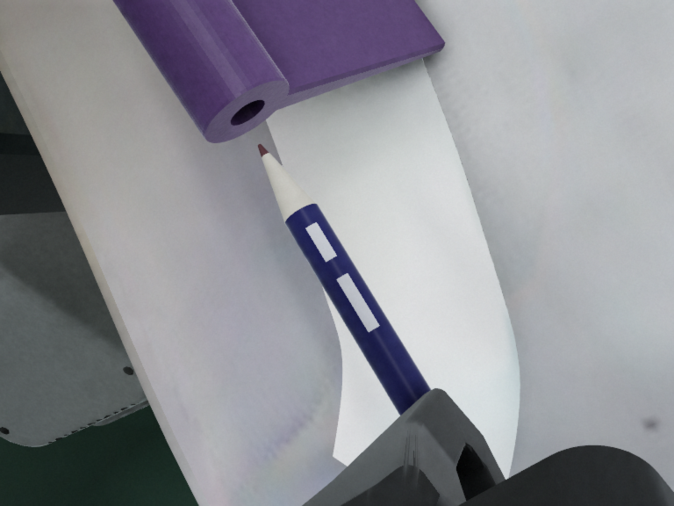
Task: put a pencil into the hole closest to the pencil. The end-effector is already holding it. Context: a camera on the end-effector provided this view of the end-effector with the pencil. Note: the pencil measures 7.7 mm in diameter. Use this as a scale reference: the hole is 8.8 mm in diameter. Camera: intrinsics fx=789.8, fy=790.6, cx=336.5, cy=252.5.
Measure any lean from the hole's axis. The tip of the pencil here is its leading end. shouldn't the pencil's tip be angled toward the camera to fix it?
yes
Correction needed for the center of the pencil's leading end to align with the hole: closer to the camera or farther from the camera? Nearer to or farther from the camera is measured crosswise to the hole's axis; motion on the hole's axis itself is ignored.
Farther
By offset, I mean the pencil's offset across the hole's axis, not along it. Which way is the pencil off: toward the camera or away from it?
Toward the camera, 5 mm.
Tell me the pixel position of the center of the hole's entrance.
(247, 112)
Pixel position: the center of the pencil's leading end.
(258, 144)
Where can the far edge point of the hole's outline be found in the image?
(251, 118)
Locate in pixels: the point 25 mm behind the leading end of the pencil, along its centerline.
(319, 244)
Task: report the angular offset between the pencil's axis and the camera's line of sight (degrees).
68
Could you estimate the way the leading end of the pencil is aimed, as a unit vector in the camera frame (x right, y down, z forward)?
[-0.51, -0.83, 0.22]
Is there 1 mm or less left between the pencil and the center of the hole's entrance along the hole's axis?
No
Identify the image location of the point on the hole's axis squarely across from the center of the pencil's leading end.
(269, 145)
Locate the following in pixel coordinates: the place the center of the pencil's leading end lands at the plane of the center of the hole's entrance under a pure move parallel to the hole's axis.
(236, 110)
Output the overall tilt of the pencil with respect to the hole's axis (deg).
5
